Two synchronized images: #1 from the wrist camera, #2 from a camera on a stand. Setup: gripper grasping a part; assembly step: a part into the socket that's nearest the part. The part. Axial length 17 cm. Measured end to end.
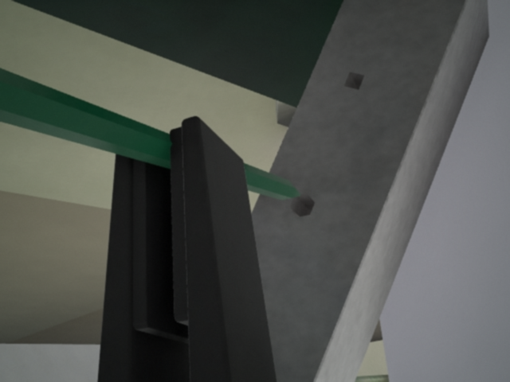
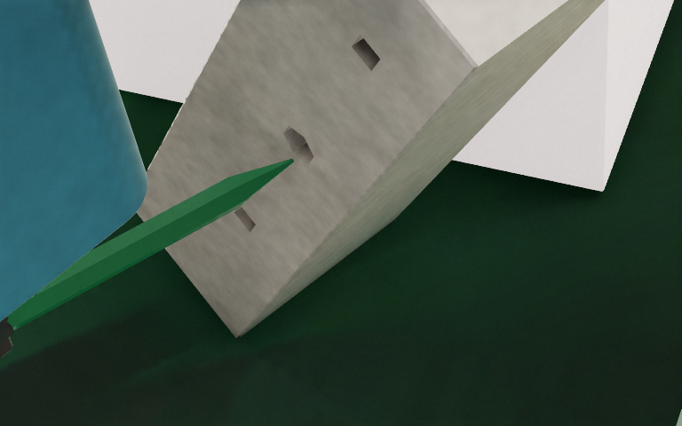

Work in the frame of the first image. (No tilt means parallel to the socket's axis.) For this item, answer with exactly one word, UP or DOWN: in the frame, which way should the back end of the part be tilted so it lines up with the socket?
UP

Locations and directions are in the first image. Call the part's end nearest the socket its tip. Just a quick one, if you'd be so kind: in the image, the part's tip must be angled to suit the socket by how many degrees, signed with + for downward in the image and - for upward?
+11°

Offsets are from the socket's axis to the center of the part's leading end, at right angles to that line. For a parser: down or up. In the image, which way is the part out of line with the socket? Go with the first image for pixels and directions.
up
